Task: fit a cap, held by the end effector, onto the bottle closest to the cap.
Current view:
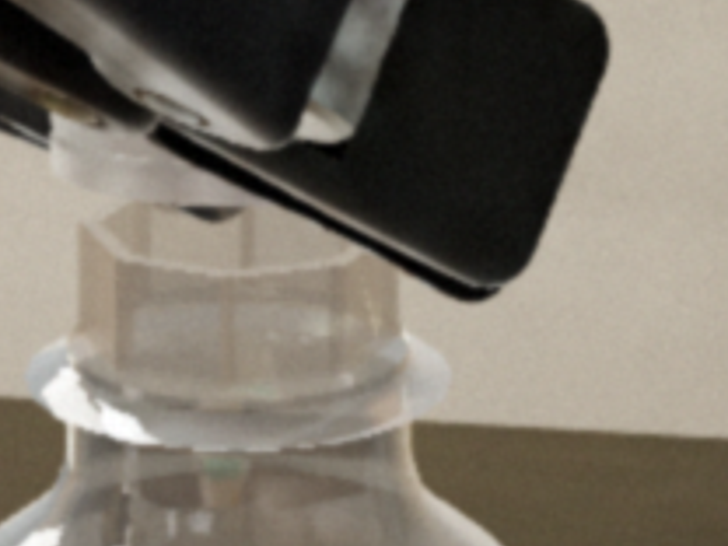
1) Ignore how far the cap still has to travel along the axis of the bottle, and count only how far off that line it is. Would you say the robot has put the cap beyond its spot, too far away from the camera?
No

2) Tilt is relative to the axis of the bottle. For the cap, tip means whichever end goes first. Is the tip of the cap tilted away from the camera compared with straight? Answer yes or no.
no

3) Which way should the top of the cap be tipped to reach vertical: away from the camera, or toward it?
toward

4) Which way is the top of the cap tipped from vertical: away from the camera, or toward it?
away

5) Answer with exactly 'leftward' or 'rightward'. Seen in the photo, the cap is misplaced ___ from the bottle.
rightward

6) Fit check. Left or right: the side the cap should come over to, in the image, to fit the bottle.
Left

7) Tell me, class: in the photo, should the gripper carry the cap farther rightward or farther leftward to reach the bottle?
It should carry it farther leftward.
